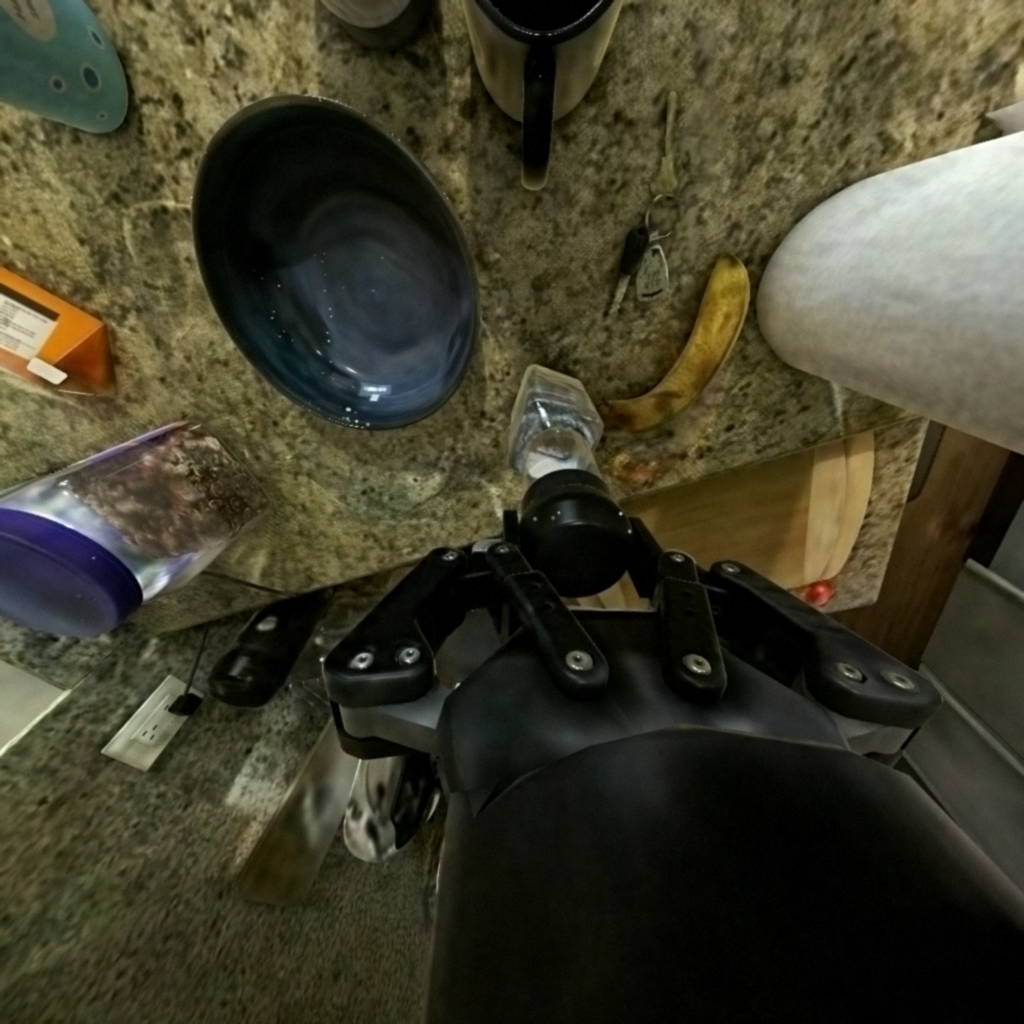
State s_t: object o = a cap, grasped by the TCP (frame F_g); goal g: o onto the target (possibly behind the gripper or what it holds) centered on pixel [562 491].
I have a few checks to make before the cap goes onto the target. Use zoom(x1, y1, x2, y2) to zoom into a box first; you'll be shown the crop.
zoom(460, 430, 660, 630)
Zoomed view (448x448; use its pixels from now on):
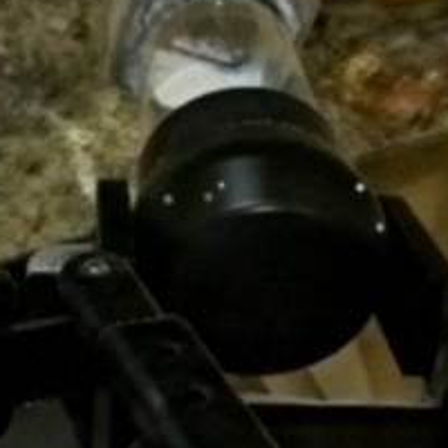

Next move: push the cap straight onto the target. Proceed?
Not yet. Move the cap 3 mm towards the camera. Then slide it straight on.

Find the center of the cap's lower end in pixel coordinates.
(238, 176)

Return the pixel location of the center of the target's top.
(229, 138)

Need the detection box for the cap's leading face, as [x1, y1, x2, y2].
[136, 86, 341, 254]

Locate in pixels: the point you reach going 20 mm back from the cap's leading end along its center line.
(249, 230)

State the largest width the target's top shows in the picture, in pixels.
174

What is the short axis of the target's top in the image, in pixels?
146

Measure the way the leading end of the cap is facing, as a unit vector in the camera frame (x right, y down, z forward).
[0.02, -0.58, 0.82]

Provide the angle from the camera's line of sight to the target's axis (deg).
32

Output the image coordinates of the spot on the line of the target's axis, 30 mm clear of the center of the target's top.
(242, 211)

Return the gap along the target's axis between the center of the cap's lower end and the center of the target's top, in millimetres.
13

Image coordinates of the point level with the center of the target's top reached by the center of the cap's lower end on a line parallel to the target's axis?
(233, 148)

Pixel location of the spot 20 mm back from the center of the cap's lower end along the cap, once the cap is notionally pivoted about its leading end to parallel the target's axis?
(248, 229)
